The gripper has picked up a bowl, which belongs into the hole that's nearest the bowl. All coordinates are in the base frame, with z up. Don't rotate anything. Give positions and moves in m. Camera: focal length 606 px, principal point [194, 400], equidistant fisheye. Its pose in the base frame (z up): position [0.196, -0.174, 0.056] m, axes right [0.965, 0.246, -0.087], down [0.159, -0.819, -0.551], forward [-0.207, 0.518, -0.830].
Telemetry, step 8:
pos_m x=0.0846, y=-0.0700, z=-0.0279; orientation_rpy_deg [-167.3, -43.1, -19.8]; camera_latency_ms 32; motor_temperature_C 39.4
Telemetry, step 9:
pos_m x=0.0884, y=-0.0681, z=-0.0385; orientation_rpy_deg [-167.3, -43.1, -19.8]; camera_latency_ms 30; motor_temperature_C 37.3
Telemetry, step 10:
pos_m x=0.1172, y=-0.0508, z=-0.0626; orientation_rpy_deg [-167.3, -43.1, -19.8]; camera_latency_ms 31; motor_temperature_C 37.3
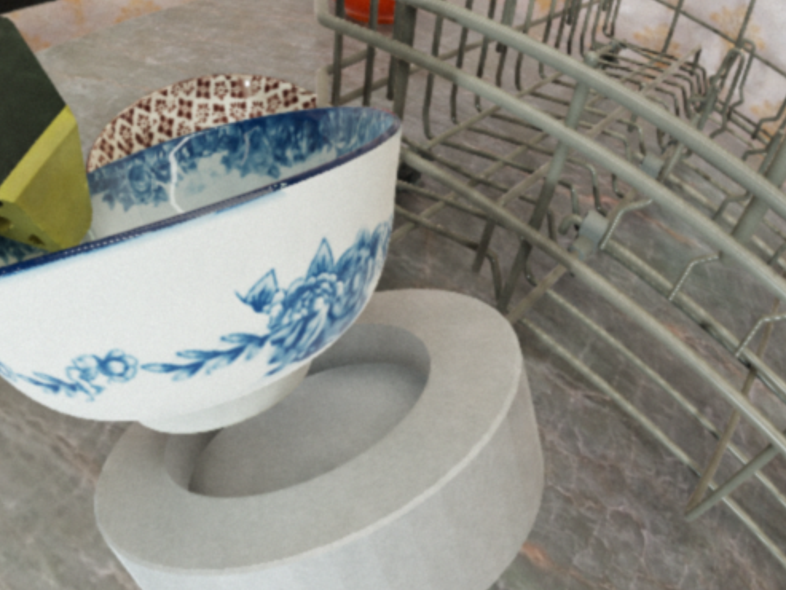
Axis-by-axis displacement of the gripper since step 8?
x=0.0326, y=0.0192, z=-0.0347
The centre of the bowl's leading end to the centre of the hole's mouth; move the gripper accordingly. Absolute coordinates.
x=0.1369, y=-0.0582, z=-0.0556
